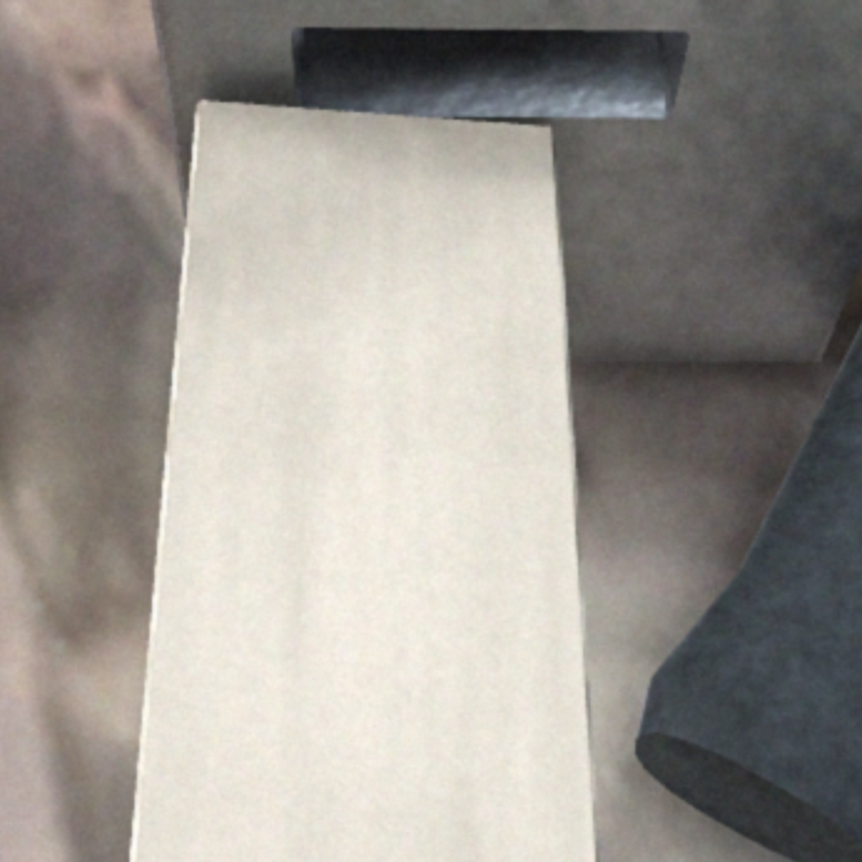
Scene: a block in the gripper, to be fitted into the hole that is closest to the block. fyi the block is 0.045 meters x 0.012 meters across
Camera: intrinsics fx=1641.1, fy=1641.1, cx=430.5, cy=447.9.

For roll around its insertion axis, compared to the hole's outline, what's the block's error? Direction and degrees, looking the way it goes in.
Clockwise 5°
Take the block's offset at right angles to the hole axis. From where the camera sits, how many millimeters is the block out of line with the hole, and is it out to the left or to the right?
15 mm, to the left
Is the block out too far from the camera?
Yes
